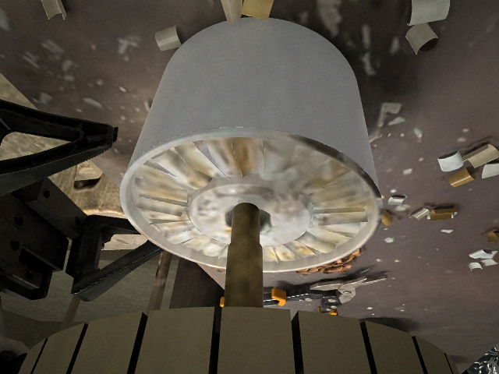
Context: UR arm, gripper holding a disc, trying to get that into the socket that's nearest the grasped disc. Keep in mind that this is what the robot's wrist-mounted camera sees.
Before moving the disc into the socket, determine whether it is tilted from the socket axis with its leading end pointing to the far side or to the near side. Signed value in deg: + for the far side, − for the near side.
9.1

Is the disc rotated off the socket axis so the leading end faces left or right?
Left

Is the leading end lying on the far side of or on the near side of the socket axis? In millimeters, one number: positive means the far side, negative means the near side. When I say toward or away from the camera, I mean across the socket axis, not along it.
-14.2

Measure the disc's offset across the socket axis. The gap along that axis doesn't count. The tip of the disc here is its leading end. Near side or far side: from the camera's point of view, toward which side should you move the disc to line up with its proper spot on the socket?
Far side

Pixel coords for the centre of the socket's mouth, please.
[249, 220]

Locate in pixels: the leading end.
[246, 211]

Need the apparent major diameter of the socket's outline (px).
48 px

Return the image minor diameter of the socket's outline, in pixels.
24 px

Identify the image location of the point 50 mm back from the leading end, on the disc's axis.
[243, 310]

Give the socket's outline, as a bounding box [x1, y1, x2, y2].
[225, 207, 273, 232]

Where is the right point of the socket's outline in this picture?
[273, 222]

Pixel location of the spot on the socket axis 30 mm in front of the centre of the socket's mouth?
[244, 275]

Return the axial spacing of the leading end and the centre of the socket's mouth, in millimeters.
3.2 mm

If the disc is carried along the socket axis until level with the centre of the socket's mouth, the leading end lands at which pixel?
[246, 205]

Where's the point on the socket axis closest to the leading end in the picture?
[248, 226]
